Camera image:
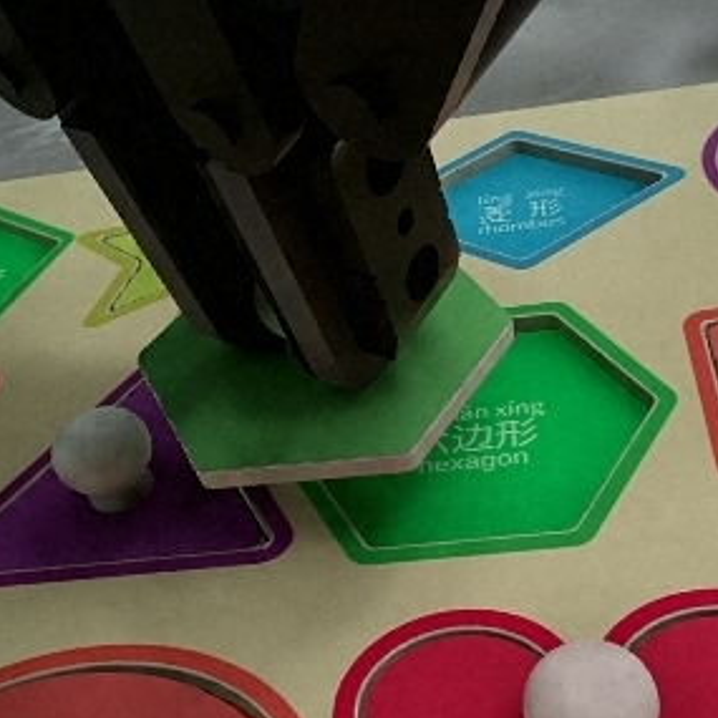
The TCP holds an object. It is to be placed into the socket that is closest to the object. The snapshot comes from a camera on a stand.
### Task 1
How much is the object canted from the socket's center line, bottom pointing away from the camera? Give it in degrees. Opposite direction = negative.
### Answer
4
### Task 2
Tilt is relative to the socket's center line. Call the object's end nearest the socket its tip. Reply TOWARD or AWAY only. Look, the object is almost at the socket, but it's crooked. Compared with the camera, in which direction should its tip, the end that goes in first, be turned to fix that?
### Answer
TOWARD
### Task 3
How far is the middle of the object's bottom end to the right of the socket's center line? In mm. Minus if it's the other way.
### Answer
-17.1
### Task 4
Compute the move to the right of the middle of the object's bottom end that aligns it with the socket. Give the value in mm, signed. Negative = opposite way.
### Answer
17.1
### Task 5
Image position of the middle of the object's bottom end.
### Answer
(325, 356)
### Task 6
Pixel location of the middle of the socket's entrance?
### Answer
(469, 419)
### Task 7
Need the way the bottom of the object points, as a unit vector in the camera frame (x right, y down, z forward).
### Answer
[0.15, 0.69, 0.71]
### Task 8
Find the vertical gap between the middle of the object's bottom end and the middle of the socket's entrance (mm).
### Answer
14.8 mm
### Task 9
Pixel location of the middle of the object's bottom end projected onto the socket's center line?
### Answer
(453, 336)
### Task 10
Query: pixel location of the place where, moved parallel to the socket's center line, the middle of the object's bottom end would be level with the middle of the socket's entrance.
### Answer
(349, 437)
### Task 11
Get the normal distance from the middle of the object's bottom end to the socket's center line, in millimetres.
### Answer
17.2 mm
